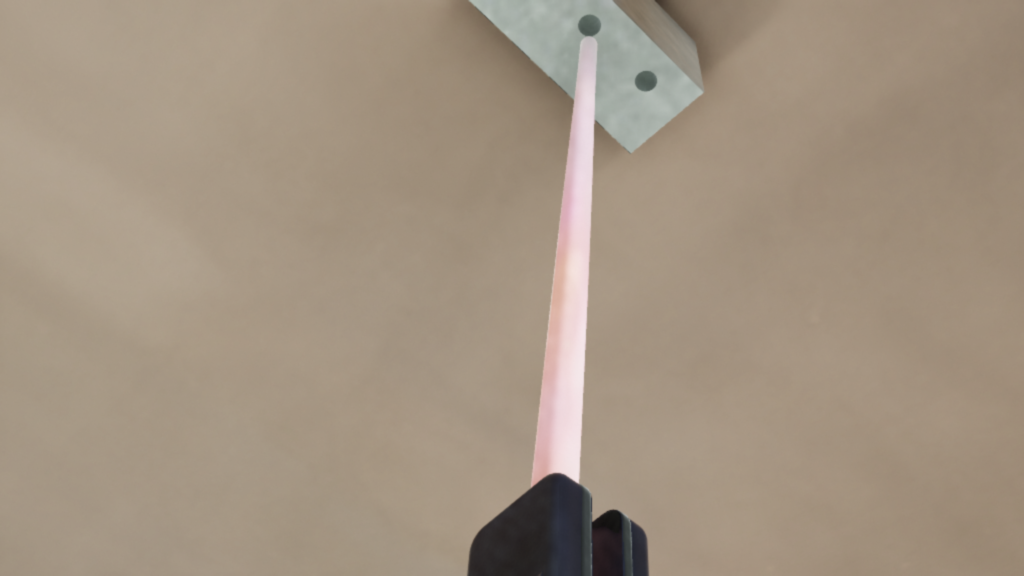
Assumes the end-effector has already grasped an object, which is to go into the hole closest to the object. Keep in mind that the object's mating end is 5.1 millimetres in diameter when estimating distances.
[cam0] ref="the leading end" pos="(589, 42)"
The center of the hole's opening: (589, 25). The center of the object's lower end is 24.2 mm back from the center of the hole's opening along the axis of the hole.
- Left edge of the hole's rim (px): (578, 25)
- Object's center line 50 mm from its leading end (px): (582, 123)
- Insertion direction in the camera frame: [0.06, -0.56, 0.82]
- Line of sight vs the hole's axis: 21.3°
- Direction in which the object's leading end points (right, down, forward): [0.09, -0.58, 0.81]
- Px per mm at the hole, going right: 3.3
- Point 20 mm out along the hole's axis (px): (589, 51)
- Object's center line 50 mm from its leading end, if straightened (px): (587, 118)
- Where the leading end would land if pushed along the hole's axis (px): (589, 11)
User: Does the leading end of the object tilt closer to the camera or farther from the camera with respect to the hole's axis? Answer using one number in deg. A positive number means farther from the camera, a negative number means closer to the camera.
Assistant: -1.5
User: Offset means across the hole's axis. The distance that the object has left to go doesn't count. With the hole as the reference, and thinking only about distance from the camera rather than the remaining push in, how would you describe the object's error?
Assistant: Closer to the camera than the target
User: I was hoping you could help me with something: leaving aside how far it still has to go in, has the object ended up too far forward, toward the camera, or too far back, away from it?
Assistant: forward
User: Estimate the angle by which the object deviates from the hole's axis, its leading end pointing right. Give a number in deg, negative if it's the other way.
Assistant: 1.4
